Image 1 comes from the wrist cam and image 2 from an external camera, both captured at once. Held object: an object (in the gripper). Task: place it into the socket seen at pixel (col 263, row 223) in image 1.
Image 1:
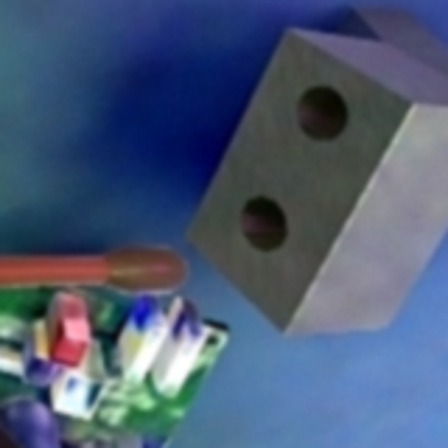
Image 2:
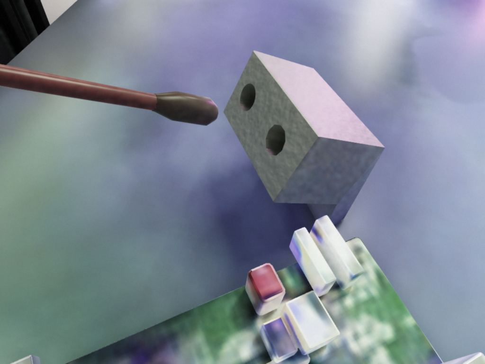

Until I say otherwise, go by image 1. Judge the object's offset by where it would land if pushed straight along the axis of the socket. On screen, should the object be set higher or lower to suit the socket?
higher

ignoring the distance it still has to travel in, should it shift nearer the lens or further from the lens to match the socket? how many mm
further from the lens, 5 mm

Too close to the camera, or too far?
Too close.

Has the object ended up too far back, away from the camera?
No
